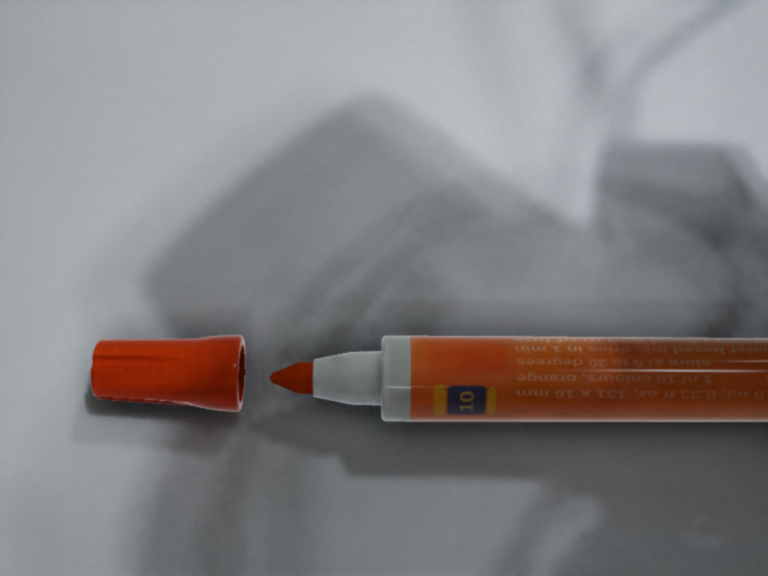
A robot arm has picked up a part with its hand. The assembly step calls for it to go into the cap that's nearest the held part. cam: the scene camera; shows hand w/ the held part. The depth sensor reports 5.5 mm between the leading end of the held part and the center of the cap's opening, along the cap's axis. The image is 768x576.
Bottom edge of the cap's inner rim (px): (240, 402)
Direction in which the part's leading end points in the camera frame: [-1.00, 0.00, 0.00]
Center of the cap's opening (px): (241, 373)
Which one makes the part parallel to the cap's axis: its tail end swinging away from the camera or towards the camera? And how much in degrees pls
1° away
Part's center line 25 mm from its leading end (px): (399, 378)
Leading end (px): (269, 377)
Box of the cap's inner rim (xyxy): [238, 344, 244, 402]
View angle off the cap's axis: 84°
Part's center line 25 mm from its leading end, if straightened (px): (399, 381)
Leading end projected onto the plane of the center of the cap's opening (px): (240, 377)
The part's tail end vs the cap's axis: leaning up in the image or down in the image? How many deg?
1° up
